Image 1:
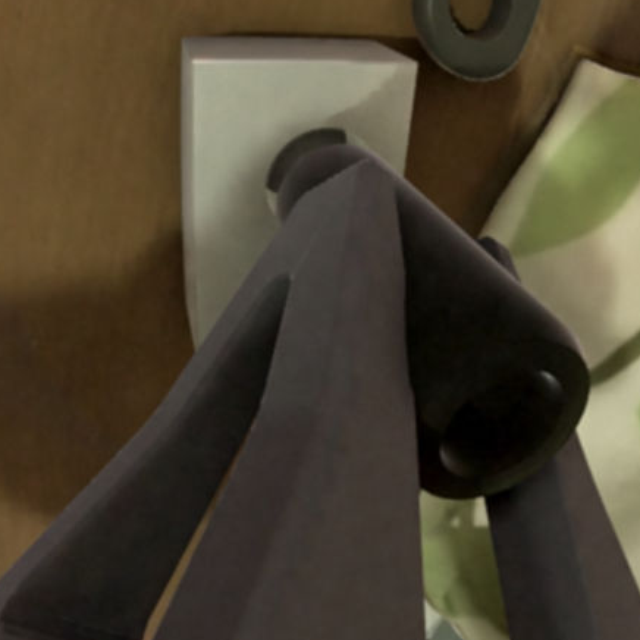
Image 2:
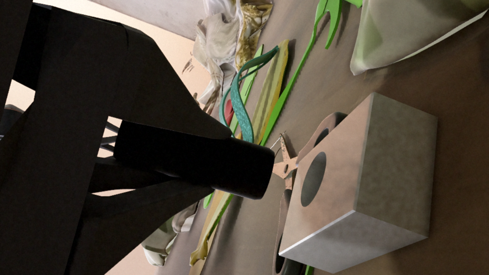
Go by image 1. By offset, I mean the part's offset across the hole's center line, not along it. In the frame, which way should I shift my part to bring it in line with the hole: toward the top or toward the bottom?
bottom
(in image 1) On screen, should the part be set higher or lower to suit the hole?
lower
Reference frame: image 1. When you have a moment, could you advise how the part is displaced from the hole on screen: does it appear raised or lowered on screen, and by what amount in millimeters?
Raised, 4.2 mm
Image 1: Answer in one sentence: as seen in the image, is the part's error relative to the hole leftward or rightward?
Its error is leftward.
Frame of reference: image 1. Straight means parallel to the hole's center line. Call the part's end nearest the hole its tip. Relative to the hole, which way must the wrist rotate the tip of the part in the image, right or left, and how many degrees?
Left, 2 degrees
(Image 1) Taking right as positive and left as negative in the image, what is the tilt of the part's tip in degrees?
2°
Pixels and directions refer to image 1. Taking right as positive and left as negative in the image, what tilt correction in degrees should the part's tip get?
-2°
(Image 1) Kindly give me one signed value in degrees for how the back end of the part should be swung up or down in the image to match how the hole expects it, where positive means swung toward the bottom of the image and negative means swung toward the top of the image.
+4°
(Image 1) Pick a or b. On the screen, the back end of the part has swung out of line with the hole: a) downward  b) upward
b
